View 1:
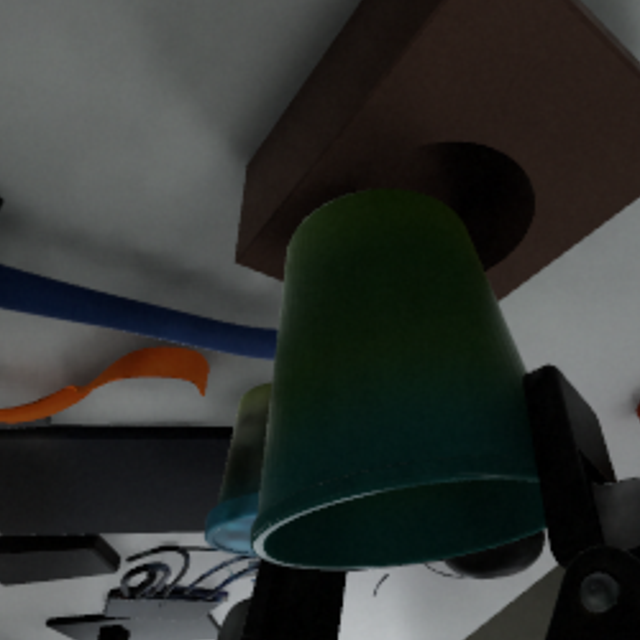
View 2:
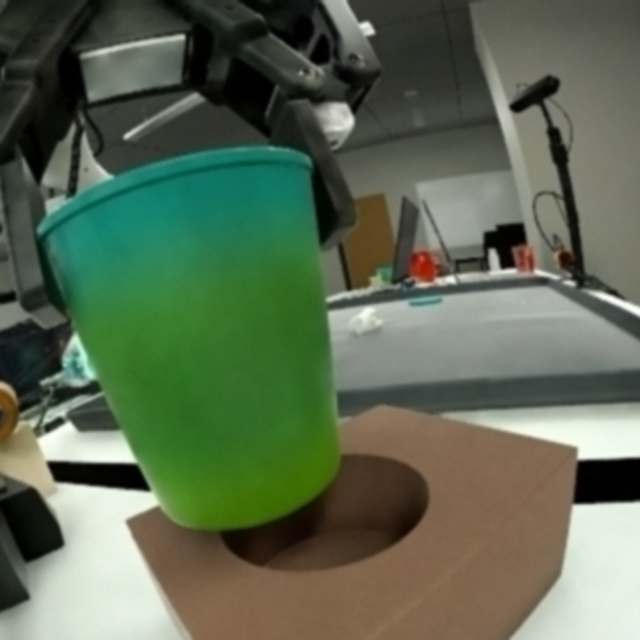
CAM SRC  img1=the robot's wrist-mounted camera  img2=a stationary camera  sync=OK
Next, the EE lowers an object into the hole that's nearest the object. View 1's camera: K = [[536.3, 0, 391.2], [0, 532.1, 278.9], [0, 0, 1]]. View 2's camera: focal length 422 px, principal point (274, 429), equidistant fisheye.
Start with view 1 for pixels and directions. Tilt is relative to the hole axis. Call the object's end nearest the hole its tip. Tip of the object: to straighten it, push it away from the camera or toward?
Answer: Away
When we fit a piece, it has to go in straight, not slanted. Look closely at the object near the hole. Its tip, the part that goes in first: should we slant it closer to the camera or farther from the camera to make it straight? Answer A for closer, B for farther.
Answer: B
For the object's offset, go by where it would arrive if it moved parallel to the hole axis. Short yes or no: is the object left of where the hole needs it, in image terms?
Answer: Yes
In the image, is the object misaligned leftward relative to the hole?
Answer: Yes
